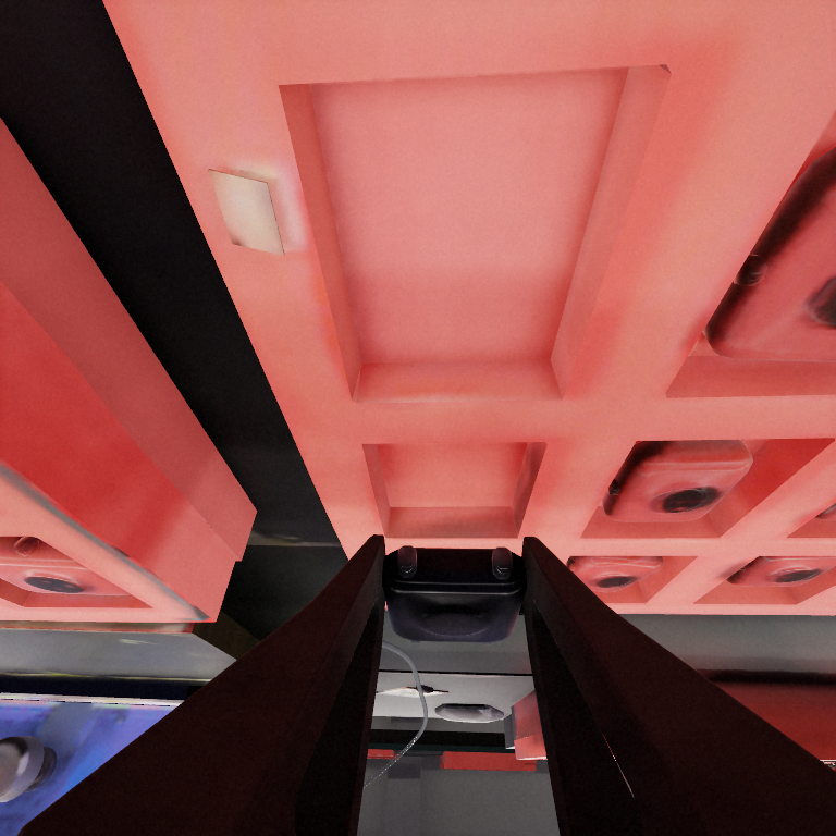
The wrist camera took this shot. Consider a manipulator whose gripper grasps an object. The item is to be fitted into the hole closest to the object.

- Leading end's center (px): (452, 583)
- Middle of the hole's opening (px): (451, 498)
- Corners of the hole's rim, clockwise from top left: (359, 442), (548, 440), (518, 538), (384, 538)
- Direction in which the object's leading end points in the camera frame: [0.04, -0.72, 0.70]
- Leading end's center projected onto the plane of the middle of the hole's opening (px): (450, 492)
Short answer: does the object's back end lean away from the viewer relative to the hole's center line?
No
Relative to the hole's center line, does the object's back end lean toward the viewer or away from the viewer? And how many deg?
Toward, 6 deg
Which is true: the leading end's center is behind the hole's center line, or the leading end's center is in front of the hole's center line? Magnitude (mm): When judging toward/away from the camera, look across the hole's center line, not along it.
In front, 3.8 mm
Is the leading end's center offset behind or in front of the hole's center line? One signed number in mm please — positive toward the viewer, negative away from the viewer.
+3.8
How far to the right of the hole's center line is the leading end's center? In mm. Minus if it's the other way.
-0.5
